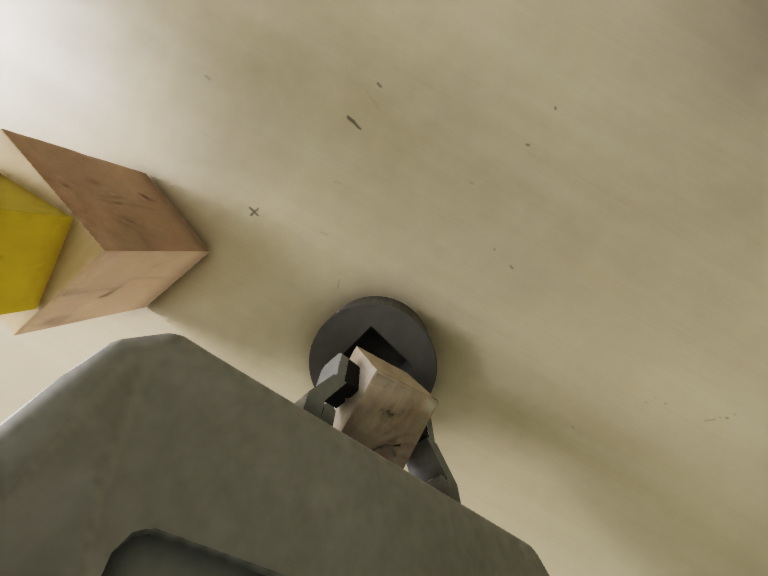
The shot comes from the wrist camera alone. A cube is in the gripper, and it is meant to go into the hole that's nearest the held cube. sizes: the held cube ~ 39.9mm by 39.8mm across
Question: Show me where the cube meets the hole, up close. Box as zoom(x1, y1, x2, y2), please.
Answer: zoom(300, 280, 490, 470)
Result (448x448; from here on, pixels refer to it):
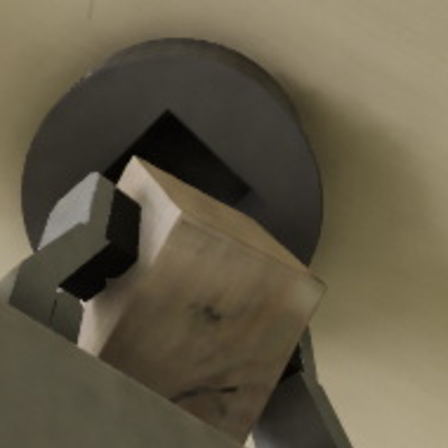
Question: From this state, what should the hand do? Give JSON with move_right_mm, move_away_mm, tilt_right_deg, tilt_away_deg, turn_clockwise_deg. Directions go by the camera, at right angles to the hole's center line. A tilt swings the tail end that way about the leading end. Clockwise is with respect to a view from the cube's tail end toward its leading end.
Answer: {"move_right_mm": 0.2, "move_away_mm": -0.7, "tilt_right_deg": -21, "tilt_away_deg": 9, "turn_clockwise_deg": 11}
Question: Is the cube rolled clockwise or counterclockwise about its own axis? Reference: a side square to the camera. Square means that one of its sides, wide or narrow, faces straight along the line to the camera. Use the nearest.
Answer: counterclockwise
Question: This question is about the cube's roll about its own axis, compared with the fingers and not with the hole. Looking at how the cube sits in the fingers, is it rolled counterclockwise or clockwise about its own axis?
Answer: counterclockwise
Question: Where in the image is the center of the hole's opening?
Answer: [169, 204]
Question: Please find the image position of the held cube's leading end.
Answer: [156, 255]
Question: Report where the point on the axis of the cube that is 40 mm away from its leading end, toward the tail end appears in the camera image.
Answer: [209, 339]
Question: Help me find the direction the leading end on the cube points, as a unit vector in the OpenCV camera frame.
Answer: [-0.33, -0.07, 0.94]
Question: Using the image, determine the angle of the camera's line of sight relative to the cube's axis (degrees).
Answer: 29.0°
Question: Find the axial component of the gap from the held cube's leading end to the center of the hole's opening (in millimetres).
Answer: 30 mm
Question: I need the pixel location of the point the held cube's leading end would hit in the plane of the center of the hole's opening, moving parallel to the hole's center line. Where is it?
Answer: [168, 206]
